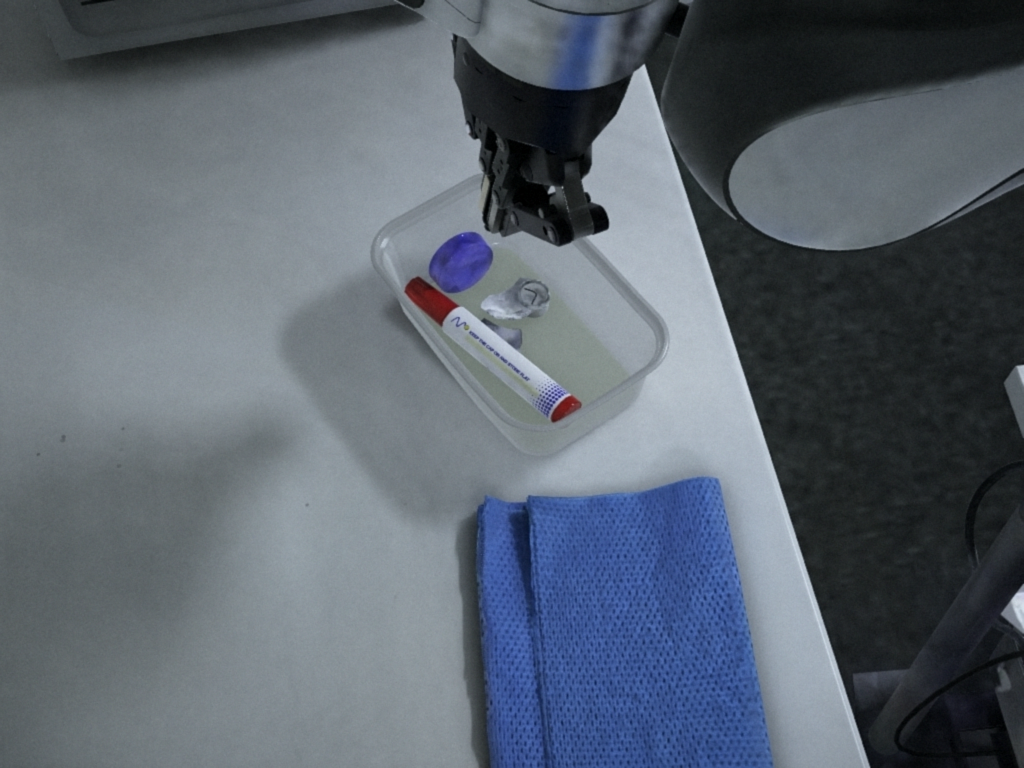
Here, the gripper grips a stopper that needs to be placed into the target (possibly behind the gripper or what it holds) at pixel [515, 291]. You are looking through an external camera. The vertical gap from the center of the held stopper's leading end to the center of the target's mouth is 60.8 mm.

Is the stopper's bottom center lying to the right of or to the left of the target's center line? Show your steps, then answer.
Bottom at x=489, y=227, target at x=515, y=291
Gap along the axis ≈ 60.8 mm
Pushed straight in, it lands at x=495, y=297
Its miss has a component of 20.6 px left
Scale that way ≈ 1.77 px/mm
Offset = 20.6 / 1.77 = 11.6 mm
Answer: left

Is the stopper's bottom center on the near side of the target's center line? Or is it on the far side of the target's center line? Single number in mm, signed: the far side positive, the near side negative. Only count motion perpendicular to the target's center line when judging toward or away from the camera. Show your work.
Bottom at x=489, y=227, target at x=515, y=291
Gap along the axis ≈ 60.8 mm
Pushed straight in, it lands at x=495, y=297
Its miss has a component of 3.7 px to the near side
Scale that way ≈ 1.43 px/mm
Offset = 3.7 / 1.43 = 2.6 mm
Answer: -2.6
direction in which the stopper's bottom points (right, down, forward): [-0.18, 0.42, 0.89]
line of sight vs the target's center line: 37°
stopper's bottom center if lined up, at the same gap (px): x=511, y=222
